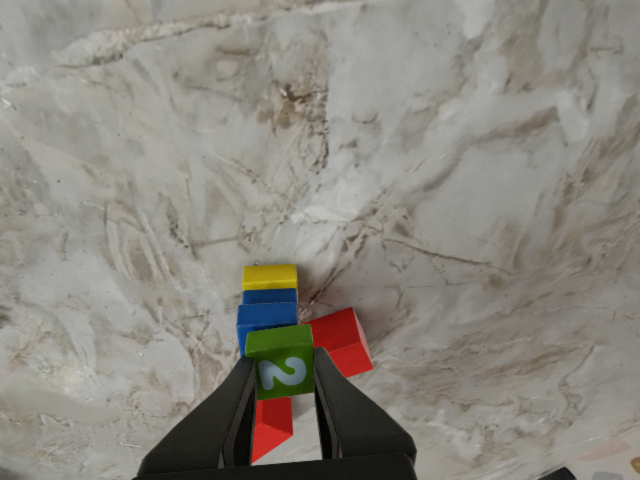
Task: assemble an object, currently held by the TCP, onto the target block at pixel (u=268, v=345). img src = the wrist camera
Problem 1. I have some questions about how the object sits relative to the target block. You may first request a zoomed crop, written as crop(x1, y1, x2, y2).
crop(170, 290, 340, 460)
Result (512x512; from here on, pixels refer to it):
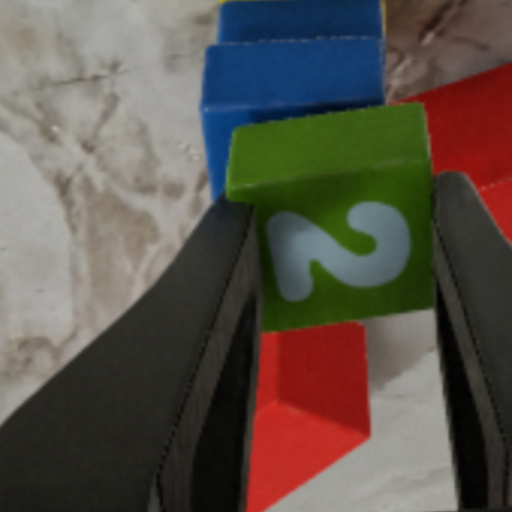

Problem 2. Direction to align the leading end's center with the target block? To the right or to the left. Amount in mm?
7 mm left

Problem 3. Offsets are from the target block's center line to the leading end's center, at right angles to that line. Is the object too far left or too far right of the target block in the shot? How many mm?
Right, 7 mm

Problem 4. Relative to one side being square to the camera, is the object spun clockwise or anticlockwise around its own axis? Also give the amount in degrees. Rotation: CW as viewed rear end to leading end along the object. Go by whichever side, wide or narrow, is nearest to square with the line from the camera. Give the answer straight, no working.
8 deg anticlockwise

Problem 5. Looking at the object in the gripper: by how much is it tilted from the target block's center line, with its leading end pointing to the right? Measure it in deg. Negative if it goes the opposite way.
1

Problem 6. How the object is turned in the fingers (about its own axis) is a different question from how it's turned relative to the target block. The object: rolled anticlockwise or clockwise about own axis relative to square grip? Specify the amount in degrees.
6 deg anticlockwise

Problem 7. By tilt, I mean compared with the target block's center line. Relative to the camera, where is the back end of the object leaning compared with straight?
Toward the camera

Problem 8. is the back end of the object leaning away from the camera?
no

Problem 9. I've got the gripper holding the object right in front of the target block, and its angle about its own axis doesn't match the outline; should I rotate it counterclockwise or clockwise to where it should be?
Rotate it 6° clockwise.
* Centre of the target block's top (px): (296, 166)
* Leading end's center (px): (341, 185)
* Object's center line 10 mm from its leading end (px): (341, 231)
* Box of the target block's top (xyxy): [195, 97, 386, 229]
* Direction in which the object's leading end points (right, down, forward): [-0.09, -0.40, 0.91]
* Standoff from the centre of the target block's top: 5 mm
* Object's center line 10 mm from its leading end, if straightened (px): (343, 240)
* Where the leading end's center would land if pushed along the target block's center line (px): (340, 161)
